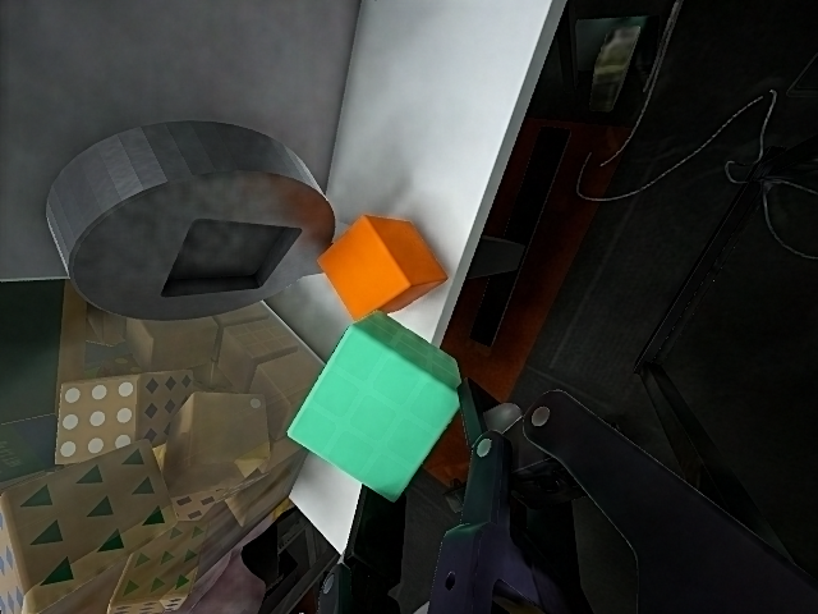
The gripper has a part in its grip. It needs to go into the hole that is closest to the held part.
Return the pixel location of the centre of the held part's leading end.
(337, 361)
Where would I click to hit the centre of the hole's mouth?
(235, 261)
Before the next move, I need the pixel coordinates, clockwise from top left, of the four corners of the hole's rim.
(194, 216), (304, 228), (260, 288), (158, 298)
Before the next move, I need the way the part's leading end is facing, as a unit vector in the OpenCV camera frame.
[-0.85, -0.53, 0.03]
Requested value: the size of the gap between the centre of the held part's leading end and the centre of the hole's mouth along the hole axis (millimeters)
83.0 mm
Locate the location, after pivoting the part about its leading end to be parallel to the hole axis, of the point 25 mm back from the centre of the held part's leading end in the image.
(361, 404)
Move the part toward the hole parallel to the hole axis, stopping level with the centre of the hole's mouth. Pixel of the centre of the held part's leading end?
(266, 236)
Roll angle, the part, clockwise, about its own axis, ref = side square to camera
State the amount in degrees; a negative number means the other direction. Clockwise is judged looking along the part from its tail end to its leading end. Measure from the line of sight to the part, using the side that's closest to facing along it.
-24.0
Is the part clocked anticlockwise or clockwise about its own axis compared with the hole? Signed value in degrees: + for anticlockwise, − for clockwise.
-20.3
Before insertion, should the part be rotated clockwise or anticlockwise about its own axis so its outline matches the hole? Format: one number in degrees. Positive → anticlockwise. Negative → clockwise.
20.3
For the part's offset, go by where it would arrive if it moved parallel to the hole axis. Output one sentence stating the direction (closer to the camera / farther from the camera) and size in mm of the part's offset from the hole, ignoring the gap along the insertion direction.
The part is 13.0 mm closer to the camera.
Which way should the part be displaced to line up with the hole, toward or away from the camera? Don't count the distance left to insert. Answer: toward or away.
away
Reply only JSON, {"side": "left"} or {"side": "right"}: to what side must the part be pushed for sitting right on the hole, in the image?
{"side": "left"}
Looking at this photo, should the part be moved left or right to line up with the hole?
It should be moved left.
